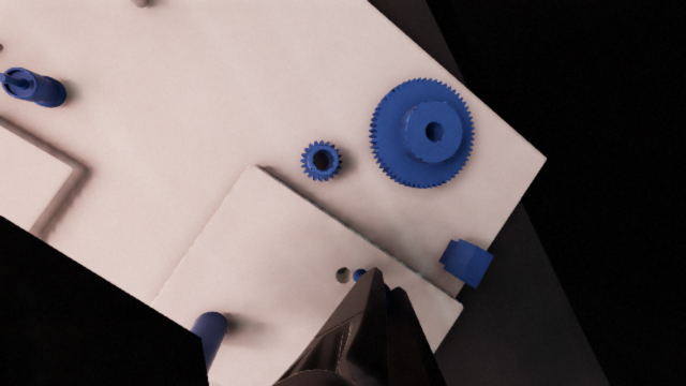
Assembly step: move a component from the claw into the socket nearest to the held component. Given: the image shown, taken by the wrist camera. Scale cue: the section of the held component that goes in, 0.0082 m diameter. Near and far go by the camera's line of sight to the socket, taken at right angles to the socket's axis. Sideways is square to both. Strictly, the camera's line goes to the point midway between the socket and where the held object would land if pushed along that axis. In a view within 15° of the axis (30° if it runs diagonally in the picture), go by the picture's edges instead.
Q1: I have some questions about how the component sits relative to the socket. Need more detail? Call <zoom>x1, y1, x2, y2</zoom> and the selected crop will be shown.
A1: <zoom>300, 210, 410, 320</zoom>
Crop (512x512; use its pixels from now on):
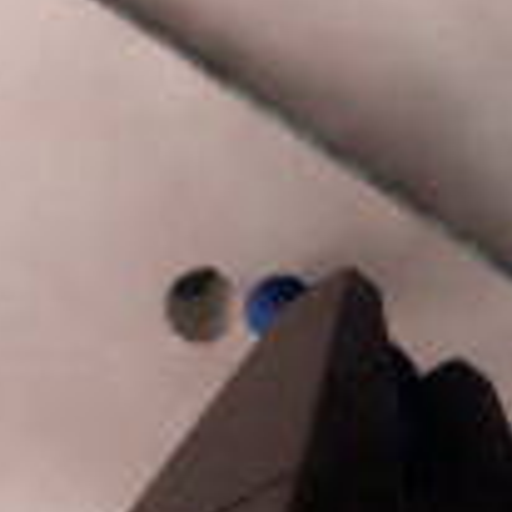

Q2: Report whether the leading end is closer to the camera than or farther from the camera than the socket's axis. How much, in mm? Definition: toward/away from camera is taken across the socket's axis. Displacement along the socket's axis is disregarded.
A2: farther, 4.0 mm

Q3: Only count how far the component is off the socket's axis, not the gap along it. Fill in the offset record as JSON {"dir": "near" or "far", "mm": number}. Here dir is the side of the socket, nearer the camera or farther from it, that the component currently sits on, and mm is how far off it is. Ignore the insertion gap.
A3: {"dir": "far", "mm": 4.0}

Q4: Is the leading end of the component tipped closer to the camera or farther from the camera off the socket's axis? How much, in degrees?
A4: Unclear from this view: probably between 14 deg closer and 26 deg farther. I'd look again from closer, or from another side.

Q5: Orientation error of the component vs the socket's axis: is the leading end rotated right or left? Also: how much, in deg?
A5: Can't tell exactly from this view: somewhere between 31 deg left and 9 deg right. I'd look again from closer, or from another side.
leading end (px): (277, 306)
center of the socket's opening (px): (203, 306)
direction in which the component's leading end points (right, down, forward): [-0.23, -0.04, 0.97]
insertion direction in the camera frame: [-0.17, -0.08, 0.98]
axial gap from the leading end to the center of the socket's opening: 1.5 mm
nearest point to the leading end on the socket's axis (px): (205, 310)
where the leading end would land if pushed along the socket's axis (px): (274, 301)
